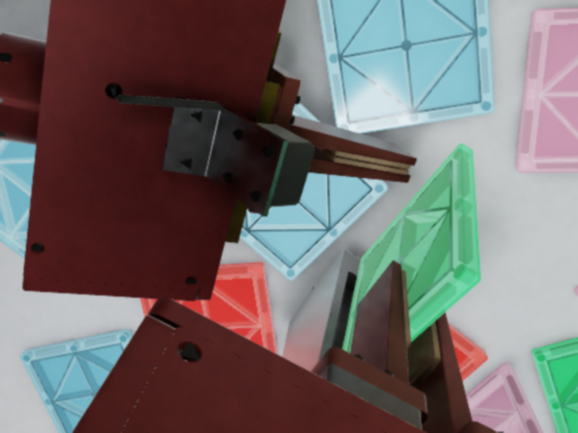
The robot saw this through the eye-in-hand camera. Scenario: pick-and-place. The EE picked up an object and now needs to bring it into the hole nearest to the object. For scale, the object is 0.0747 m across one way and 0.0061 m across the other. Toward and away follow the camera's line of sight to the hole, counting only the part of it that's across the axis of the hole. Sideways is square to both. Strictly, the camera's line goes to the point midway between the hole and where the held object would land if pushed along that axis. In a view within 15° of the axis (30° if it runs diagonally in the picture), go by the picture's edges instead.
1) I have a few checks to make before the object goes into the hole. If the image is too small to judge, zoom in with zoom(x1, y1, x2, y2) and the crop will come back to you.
zoom(190, 73, 550, 433)
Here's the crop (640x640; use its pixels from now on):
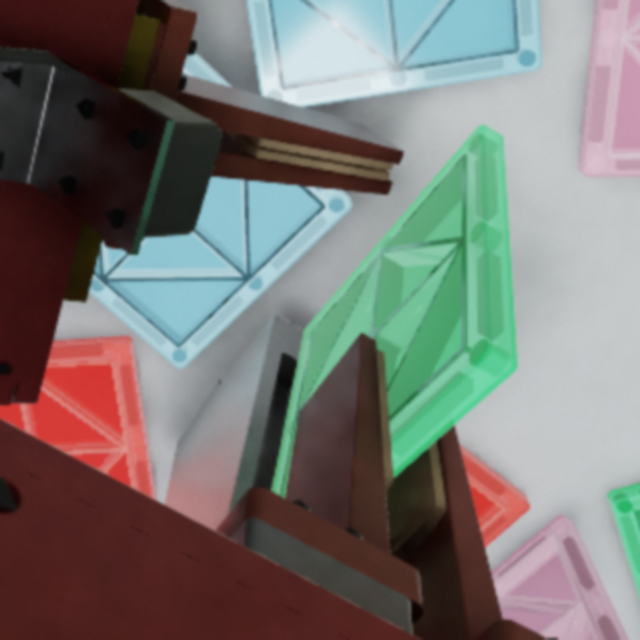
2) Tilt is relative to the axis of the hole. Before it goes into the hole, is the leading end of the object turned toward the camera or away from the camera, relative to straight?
away
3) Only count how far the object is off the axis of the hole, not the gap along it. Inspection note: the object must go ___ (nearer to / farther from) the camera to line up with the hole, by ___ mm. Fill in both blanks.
Farther from, 5.3 mm
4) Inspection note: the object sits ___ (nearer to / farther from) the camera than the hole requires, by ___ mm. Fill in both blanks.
Nearer to, 5.3 mm
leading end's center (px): [293, 438]
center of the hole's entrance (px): [276, 455]
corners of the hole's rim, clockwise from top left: [282, 351], [308, 366], [268, 592], [233, 573]
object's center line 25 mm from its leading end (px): [351, 377]
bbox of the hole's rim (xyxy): [233, 351, 308, 592]
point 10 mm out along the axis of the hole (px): [297, 431]
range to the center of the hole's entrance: 23.9 cm
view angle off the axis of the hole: 50°
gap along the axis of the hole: 11.9 mm
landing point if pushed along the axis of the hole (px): [267, 466]
